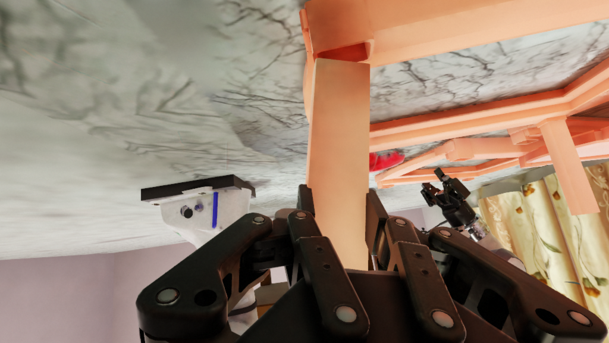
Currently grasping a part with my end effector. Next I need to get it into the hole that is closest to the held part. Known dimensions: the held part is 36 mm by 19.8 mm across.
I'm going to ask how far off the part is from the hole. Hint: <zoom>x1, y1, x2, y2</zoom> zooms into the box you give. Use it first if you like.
<zoom>210, 0, 470, 260</zoom>
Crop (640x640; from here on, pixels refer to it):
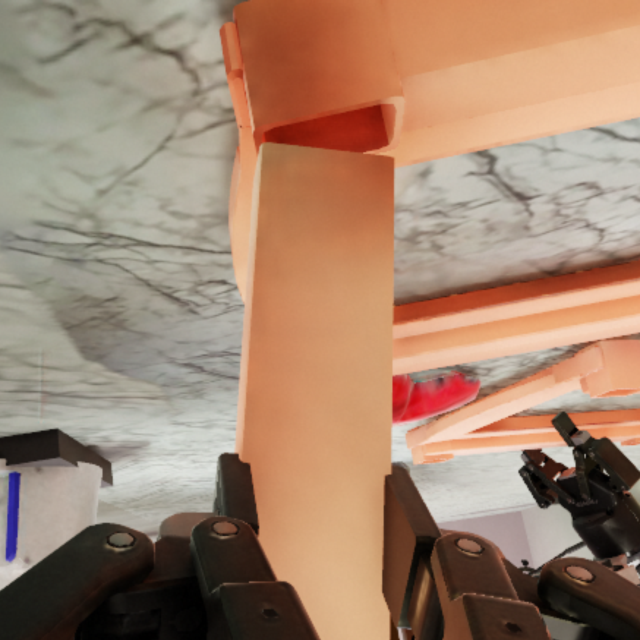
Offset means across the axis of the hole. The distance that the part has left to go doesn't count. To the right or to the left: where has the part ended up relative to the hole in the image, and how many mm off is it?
To the left, 3.6 mm
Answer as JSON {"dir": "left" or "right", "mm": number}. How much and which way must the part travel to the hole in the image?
{"dir": "right", "mm": 3.6}
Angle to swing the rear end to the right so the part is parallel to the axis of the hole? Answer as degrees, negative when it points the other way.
11
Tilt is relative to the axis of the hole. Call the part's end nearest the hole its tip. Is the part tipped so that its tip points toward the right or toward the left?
Its tip points toward the right.
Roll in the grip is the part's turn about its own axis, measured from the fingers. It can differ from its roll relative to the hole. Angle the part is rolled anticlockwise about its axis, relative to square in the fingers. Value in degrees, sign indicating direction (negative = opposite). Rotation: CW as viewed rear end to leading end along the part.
0
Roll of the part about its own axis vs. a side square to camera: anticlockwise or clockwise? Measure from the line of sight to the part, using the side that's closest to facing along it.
Clockwise
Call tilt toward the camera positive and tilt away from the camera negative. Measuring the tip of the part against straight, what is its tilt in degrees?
-4°
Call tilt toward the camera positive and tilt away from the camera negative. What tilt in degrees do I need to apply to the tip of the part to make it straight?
+4°
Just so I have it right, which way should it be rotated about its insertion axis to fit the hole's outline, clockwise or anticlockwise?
Anticlockwise
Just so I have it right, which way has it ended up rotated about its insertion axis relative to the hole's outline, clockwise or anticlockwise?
Clockwise
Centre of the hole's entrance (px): [328, 138]
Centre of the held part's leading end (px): [321, 171]
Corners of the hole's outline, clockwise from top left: [259, 130], [398, 99], [393, 146], [267, 173]
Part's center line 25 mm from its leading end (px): [318, 254]
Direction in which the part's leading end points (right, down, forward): [0.07, -0.96, 0.25]
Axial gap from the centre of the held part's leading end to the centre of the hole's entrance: 9.6 mm
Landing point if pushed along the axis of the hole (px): [315, 141]
